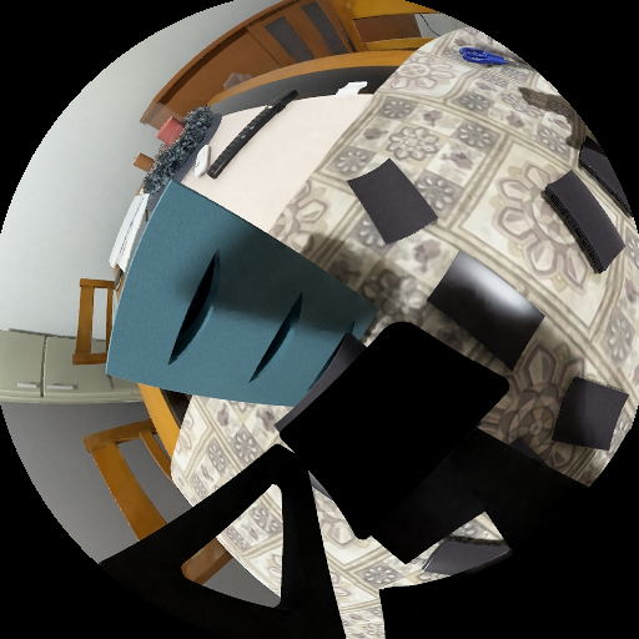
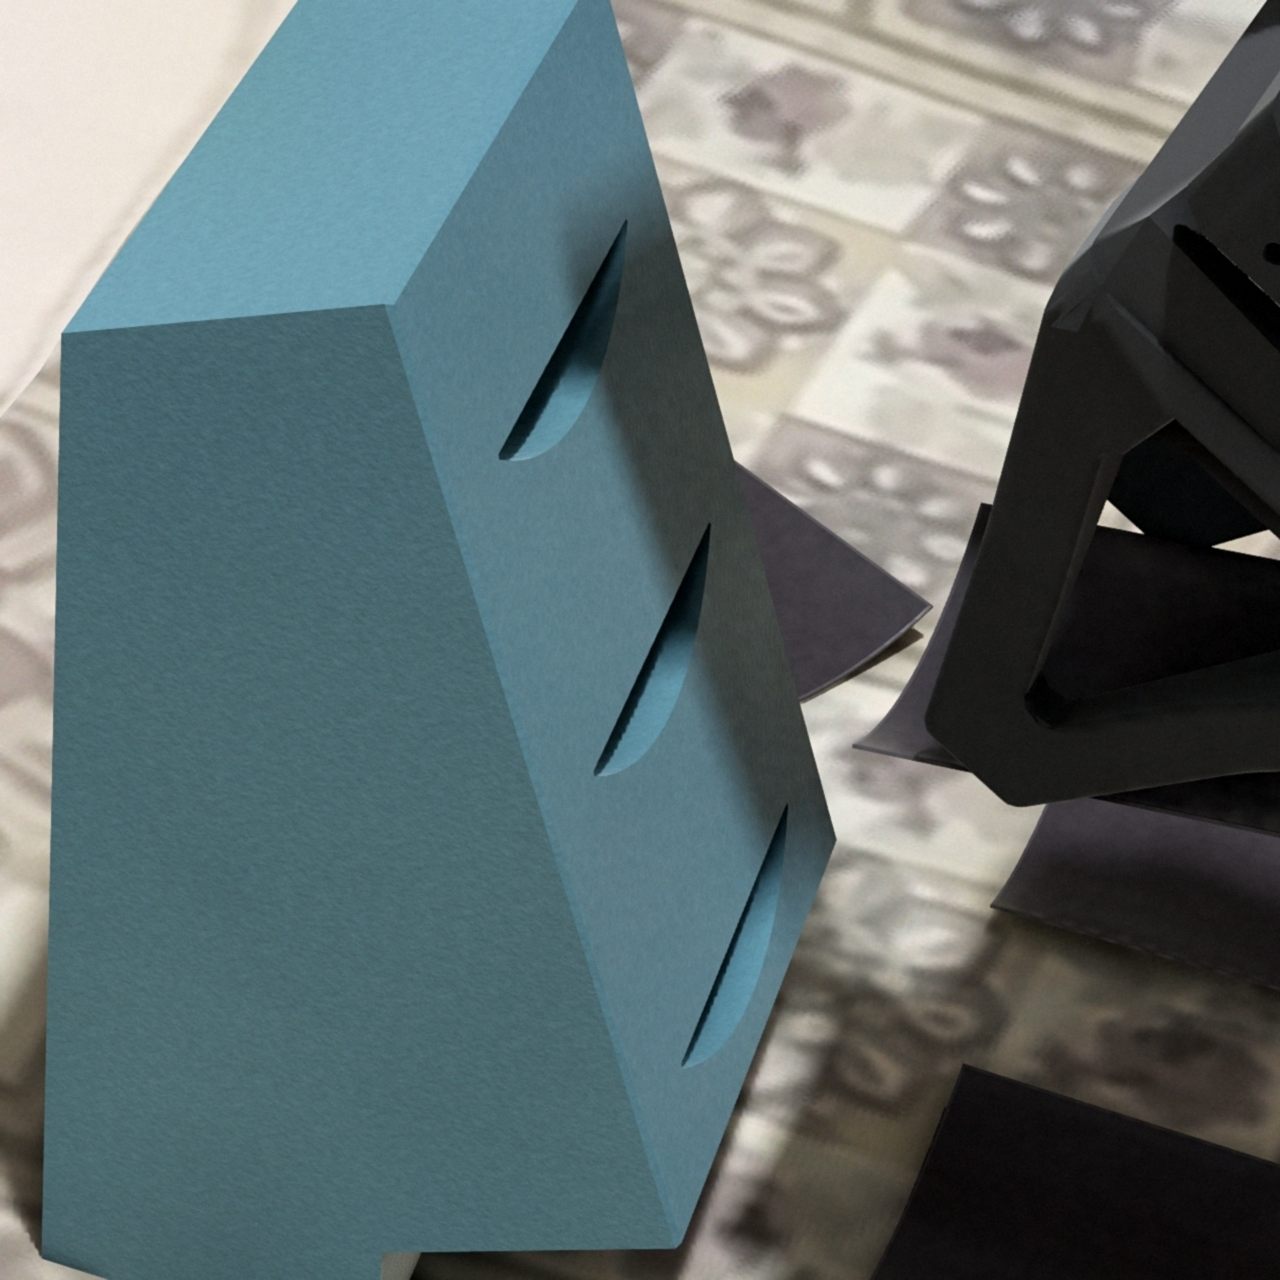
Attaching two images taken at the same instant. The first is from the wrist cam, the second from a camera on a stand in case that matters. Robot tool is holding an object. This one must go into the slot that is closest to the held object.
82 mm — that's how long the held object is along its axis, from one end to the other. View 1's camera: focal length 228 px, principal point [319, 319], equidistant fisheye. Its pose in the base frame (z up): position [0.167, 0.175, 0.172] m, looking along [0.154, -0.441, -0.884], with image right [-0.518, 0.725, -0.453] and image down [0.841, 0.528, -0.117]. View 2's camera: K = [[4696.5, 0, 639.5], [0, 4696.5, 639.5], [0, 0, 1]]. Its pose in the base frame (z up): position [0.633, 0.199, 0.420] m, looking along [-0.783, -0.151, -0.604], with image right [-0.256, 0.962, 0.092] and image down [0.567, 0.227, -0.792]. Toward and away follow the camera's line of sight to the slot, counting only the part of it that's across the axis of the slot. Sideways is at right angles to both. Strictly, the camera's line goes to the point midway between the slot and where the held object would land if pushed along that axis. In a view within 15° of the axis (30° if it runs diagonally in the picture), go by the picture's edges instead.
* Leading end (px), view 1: [311, 384]
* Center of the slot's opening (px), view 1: [280, 342]
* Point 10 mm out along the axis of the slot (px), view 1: [289, 354]
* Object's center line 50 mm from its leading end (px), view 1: [405, 481]
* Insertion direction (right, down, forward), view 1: [-0.53, -0.46, 0.72]
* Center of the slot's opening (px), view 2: [663, 675]
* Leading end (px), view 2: [918, 643]
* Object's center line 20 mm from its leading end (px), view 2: [1086, 677]
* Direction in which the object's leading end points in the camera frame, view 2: [-0.94, -0.19, 0.28]
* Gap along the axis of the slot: 31.6 mm
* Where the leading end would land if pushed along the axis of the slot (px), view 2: [661, 659]
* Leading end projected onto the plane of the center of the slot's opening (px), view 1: [278, 340]
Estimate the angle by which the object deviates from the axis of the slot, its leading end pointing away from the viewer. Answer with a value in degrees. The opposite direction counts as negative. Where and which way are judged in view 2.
-3.8
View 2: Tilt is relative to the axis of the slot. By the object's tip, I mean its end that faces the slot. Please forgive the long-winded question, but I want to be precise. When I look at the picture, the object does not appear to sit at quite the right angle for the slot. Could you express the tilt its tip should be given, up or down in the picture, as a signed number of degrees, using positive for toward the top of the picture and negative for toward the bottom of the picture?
-14.6°
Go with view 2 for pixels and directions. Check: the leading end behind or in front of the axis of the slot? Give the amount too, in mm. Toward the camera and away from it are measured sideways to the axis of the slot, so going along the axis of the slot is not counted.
In front, 0.4 mm
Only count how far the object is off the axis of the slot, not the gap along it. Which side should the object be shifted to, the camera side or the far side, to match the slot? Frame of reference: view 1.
The far side, 2.0 mm.
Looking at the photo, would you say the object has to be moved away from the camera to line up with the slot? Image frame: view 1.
Yes
